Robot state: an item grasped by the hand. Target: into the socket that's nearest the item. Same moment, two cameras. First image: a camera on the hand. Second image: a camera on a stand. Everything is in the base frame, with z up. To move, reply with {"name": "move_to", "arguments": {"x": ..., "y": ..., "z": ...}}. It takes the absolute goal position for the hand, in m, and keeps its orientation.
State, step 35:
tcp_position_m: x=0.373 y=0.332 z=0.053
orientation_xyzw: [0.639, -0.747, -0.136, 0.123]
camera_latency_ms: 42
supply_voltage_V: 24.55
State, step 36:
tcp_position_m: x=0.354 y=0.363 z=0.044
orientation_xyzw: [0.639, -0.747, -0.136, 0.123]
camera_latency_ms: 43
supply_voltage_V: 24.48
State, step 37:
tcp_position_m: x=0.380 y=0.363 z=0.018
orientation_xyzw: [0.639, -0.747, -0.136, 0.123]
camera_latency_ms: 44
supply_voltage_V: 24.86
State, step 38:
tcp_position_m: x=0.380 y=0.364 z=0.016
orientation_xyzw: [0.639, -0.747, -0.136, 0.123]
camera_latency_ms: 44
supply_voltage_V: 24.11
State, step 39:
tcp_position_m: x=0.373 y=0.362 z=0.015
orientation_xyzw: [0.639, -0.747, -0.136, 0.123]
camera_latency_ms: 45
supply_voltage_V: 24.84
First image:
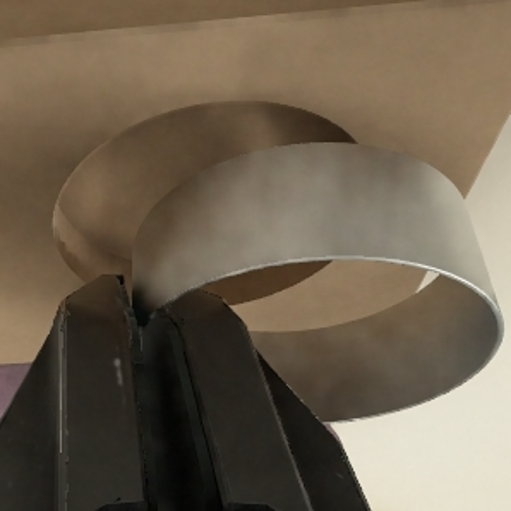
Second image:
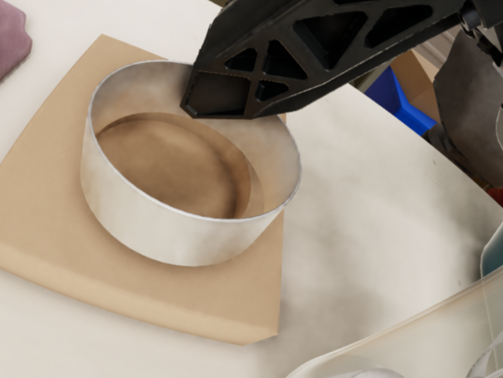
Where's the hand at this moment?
x=0.373 y=0.362 z=0.015
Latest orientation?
[0.639, -0.747, -0.136, 0.123]
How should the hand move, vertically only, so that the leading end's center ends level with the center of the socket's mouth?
{"name": "move_to", "arguments": {"x": 0.373, "y": 0.362, "z": 0.006}}
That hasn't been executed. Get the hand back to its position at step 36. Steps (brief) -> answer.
Now at x=0.373 y=0.362 z=0.015
Move by x=-0.019 y=0.001 z=0.029
x: 0.373 - 0.019 = 0.354
y: 0.362 + 0.001 = 0.363
z: 0.015 + 0.029 = 0.044
Answer: {"name": "move_to", "arguments": {"x": 0.354, "y": 0.363, "z": 0.044}}
